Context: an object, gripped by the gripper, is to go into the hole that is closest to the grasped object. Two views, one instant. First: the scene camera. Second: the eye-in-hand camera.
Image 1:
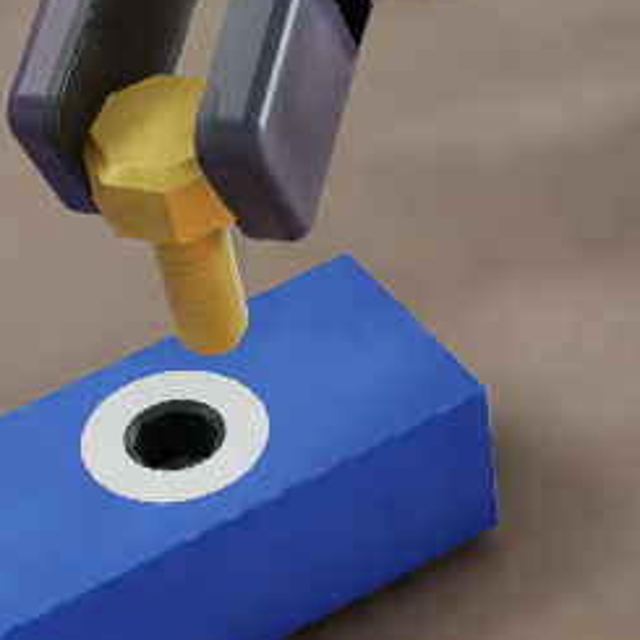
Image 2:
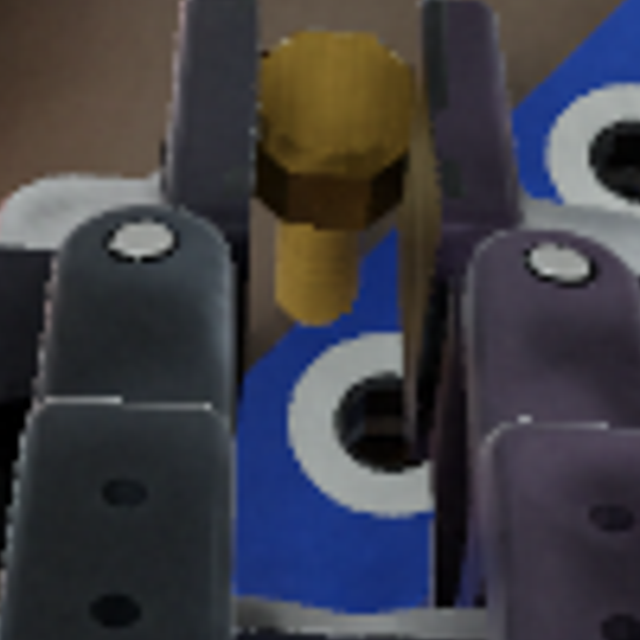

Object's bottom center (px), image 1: [214, 335]
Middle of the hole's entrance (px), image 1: [175, 435]
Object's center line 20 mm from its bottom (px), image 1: [180, 199]
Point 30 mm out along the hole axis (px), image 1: [136, 228]
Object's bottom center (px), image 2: [315, 300]
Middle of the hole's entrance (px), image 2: [389, 422]
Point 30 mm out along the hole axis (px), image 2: [411, 275]
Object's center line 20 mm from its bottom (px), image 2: [327, 169]
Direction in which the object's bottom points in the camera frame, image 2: [-0.04, 0.61, 0.79]
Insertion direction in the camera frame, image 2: [-0.02, 0.53, 0.85]
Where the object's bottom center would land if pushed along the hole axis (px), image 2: [308, 392]
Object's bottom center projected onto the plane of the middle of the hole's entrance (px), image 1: [236, 466]
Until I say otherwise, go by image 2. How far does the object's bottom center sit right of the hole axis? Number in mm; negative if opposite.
-9
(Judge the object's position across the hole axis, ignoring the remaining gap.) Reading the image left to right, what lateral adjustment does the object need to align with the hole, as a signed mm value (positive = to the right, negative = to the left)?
+9 mm
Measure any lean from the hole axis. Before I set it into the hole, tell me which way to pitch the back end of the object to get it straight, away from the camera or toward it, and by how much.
Toward the camera by 5°
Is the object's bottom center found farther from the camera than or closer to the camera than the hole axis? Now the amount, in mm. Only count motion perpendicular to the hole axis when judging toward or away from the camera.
2 mm farther
